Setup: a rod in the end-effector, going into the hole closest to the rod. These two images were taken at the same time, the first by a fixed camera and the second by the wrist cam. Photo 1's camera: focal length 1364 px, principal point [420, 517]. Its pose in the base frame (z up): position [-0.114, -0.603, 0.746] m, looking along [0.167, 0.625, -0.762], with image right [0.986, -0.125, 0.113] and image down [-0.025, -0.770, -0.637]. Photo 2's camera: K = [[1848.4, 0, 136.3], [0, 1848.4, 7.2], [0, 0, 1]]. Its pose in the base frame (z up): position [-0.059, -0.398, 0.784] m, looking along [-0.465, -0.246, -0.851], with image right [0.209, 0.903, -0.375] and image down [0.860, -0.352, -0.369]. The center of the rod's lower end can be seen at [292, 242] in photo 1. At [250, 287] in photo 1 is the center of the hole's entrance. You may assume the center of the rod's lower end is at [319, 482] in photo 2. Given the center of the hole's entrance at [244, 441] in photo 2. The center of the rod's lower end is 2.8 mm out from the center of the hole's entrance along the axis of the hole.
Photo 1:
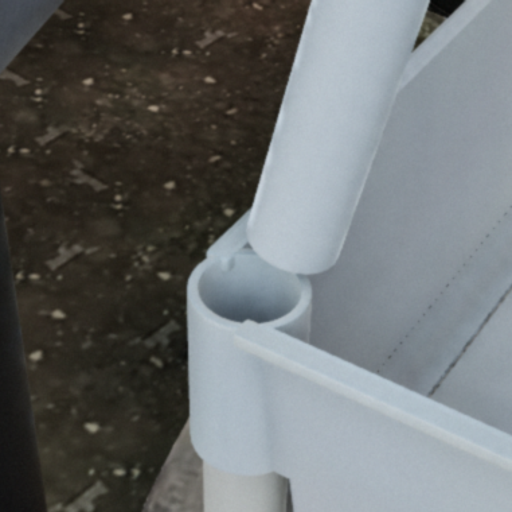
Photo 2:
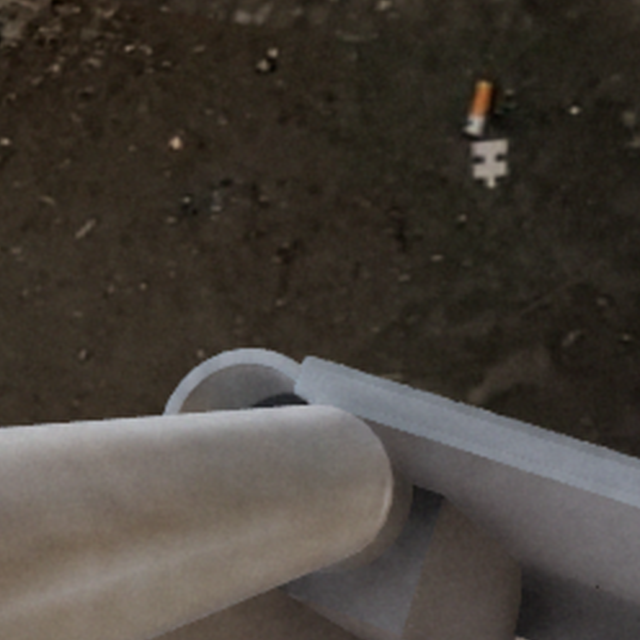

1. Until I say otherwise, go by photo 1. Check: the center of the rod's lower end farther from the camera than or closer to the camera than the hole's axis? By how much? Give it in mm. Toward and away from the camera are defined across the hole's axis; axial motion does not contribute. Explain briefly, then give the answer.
Photo 1: leading end at [292, 242], hole at [250, 287]
Photo 2: leading end at [319, 482], hole at [244, 441]
Let g be the gap along the axis, d the offset away from photo 1's camera, and s the offset to the right in photo 1
s ≈ 6.0 mm
In photo 1 it looks 6.9 mm out along the axis: 0.76 g + 0.66 d - 0.01 s = 6.9
In photo 2 it looks -7.9 mm out along the axis: 0.36 g - 0.74 d - 0.57 s = -7.9
Solving: g = 2.7 mm, d = 7.4 mm
Final answer: farther, 7.4 mm

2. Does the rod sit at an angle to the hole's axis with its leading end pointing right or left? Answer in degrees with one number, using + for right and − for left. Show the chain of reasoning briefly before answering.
Leading end at [292, 242]
30 mm back along its center line: [347, 70]
If it were straight, that would be at [301, 63]
The difference has a component of 46.5 px right
At about 7.53 px/mm, that's 46.5 / 7.53 = 6.2 mm
Its tail end leans asin(6.2 / 30) = 12° that way, so its leading end points left
Final answer: -12

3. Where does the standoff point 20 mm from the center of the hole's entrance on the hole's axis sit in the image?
[252, 175]

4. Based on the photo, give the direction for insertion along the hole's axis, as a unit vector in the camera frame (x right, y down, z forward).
[-0.11, 0.64, 0.76]

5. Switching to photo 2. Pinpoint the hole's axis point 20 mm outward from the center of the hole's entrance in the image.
[170, 402]

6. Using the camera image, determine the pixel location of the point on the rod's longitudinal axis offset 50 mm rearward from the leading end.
[141, 524]

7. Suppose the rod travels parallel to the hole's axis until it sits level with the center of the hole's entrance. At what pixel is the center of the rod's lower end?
[327, 486]

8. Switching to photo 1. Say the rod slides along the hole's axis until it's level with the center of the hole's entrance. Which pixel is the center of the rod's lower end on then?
[291, 257]

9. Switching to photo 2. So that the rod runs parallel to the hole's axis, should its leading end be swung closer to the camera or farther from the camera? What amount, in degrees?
closer, 8°

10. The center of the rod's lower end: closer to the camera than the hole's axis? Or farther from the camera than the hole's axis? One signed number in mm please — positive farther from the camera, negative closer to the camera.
-9.6
